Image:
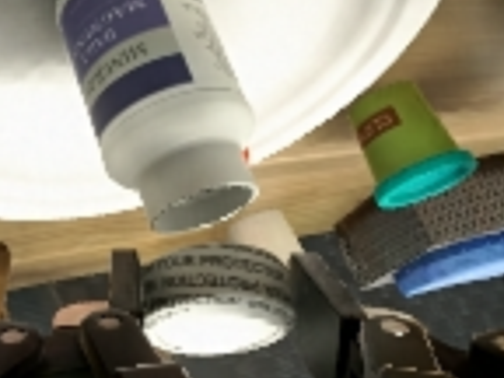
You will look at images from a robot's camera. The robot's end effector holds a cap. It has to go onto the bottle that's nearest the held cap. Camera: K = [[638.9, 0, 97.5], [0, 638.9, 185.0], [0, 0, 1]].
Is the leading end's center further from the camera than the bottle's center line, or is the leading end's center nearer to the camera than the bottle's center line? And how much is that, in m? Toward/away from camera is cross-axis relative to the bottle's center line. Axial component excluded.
Unclear from this view: probably between 0.0070 m nearer and 0.0070 m further. I'd look again from closer, or from another side.
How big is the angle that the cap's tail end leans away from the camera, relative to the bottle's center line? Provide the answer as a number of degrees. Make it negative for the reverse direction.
-14
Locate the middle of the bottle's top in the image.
(204, 210)
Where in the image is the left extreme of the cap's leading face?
(139, 285)
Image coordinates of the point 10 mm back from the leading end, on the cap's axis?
(214, 310)
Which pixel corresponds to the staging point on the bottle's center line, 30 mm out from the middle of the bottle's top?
(242, 312)
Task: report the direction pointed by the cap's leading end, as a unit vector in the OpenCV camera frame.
[-0.01, -0.83, 0.56]
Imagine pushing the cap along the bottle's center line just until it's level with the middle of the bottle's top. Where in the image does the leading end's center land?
(187, 212)
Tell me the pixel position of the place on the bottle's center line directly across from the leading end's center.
(227, 272)
